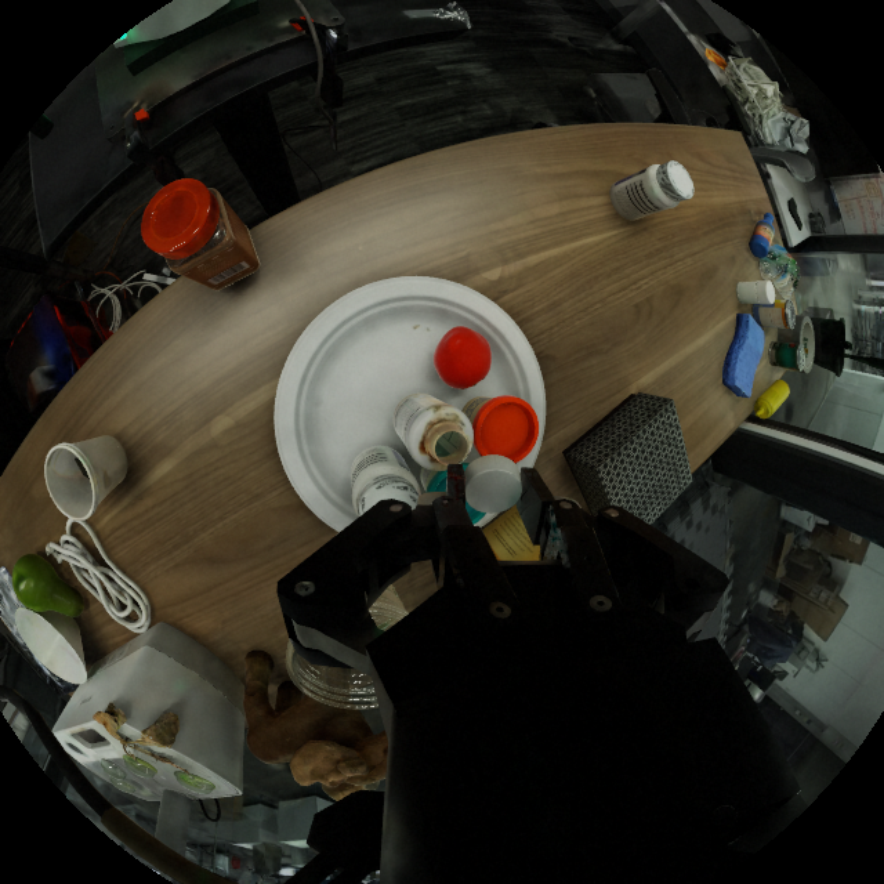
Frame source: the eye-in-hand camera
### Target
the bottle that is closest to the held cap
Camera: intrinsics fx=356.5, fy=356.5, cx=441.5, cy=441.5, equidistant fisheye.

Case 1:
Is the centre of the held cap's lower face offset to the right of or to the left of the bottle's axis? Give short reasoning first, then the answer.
Leading end at [491, 477], bottle at [451, 447]
Gap along the axis ≈ 37.1 mm
Pushed straight on, it lands at [466, 456]
Its miss has a component of 15.2 px to the right
Scale that way ≈ 1.7 px/mm
Offset = 15.2 / 1.7 = 8.9 mm
So: right
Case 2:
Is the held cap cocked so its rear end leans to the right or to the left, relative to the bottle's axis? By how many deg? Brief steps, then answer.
Leading end at [491, 477]
10 mm back along its center line: [493, 491]
If it were straight, that would be at [499, 484]
The difference has a component of 5.3 px to the left
At about 2.04 px/mm, that's 5.3 / 2.04 = 2.6 mm
Its rear end leans asin(2.6 / 10) = 15° that way, so its leading end points to the right
So: 15° left
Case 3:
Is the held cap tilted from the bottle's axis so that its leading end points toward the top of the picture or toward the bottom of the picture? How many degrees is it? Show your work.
Leading end at [491, 477]
10 mm back along its center line: [493, 491]
If it were straight, that would be at [499, 484]
The difference has a component of 6.4 px toward the bottom of the picture
At about 2.05 px/mm, that's 6.4 / 2.05 = 3.1 mm
Its rear end leans asin(3.1 / 10) = 18° that way, so its leading end points toward the top of the picture
So: 18° up
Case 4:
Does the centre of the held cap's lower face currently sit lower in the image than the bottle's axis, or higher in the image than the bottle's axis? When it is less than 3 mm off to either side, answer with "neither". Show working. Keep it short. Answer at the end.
Leading end at [491, 477], bottle at [451, 447]
Gap along the axis ≈ 37.1 mm
Pushed straight on, it lands at [466, 456]
Its miss has a component of 9.2 px toward the bottom of the picture
Scale that way ≈ 1.7 px/mm
Offset = 9.2 / 1.7 = 5.4 mm
So: lower
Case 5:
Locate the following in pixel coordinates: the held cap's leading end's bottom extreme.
[489, 498]
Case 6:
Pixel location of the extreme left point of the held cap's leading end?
[462, 475]
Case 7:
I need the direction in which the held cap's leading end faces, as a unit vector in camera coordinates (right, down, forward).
[0.02, -0.54, 0.84]
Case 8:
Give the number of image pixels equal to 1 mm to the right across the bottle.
1.7
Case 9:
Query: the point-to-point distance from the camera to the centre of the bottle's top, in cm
19.9 cm
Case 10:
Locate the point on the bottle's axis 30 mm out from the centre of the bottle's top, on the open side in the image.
[468, 463]
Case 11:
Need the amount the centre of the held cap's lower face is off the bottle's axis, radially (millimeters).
10.5
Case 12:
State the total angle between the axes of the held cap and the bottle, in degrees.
24
